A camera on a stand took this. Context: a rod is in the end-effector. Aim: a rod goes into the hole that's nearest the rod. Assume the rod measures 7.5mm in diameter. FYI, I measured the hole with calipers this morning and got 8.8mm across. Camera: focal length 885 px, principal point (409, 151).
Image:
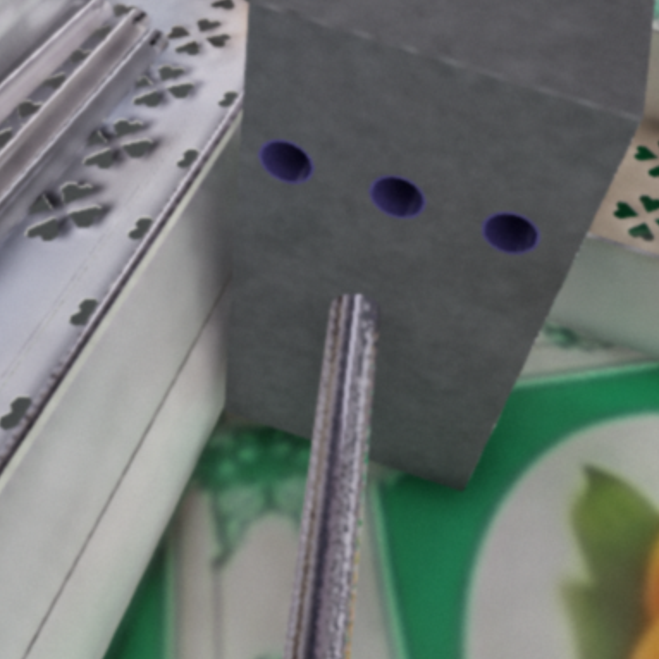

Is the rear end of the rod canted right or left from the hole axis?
Right

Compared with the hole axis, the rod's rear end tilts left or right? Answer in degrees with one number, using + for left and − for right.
-12

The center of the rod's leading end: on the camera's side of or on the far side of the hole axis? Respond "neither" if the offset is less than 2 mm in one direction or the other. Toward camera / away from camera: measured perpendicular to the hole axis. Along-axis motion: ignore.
neither

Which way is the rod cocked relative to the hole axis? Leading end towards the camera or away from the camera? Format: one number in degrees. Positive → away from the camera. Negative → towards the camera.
-1

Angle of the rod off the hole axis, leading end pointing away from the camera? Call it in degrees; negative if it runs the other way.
-1

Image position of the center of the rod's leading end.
(355, 308)

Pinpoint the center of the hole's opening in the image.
(397, 197)

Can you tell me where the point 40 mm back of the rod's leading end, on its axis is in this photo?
(323, 592)

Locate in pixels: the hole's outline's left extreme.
(372, 187)

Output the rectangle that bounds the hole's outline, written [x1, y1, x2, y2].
[372, 177, 422, 216]

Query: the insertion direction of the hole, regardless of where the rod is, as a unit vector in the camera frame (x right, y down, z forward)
[0.25, -0.64, 0.73]

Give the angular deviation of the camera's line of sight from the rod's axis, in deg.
56°

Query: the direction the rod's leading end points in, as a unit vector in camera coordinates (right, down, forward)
[0.05, -0.71, 0.70]

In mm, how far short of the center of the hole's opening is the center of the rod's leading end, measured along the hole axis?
25 mm

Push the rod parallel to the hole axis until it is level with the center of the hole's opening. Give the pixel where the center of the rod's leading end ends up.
(398, 197)

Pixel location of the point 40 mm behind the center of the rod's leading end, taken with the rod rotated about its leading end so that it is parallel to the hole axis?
(253, 572)
